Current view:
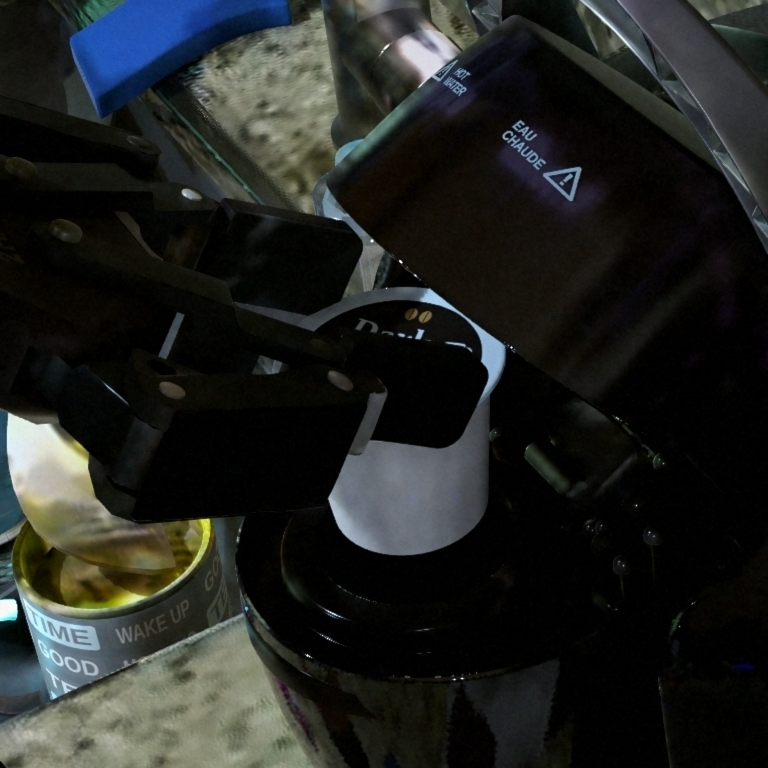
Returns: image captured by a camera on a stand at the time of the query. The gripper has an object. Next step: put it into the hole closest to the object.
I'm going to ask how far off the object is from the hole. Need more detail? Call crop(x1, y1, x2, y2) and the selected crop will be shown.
crop(230, 388, 610, 768)
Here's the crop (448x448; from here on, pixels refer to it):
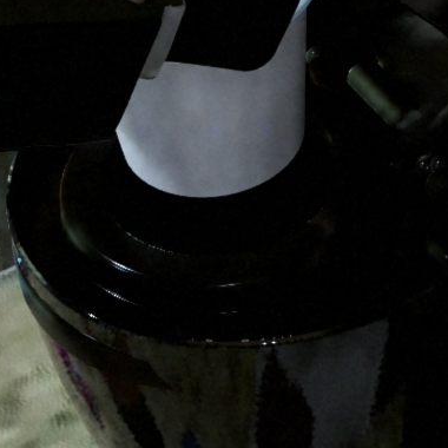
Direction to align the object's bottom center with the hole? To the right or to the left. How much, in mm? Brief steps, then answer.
Bottom at (213, 133), hole at (219, 171)
Gap along the axis ≈ 6.5 mm
Pushed straight in, it lands at (217, 158)
Its miss has a component of 0.3 px to the left
Scale that way ≈ 5.07 px/mm
Offset = 0.3 / 5.07 = 0.1 mm
So: 0.1 mm right
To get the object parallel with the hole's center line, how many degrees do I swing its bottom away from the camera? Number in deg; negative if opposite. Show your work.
If it were straight, the object would be seen about 48° from end-on
It's seen about 48° from end-on
Its tail end leans 48 - 48 = 0°
So: 0
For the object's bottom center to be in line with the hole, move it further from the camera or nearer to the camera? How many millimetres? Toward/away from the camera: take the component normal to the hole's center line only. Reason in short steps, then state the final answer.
Bottom at (213, 133), hole at (219, 171)
Gap along the axis ≈ 6.5 mm
Pushed straight in, it lands at (217, 158)
Its miss has a component of 13.4 px further from the camera
Scale that way ≈ 3.41 px/mm
Offset = 13.4 / 3.41 = 3.9 mm
So: 3.9 mm nearer
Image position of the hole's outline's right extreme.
(337, 153)
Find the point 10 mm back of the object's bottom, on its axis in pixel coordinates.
(207, 95)
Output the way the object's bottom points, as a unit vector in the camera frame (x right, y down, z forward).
[0.12, 0.76, 0.64]
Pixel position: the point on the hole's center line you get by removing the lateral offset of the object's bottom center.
(215, 146)
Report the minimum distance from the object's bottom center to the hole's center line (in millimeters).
3.9
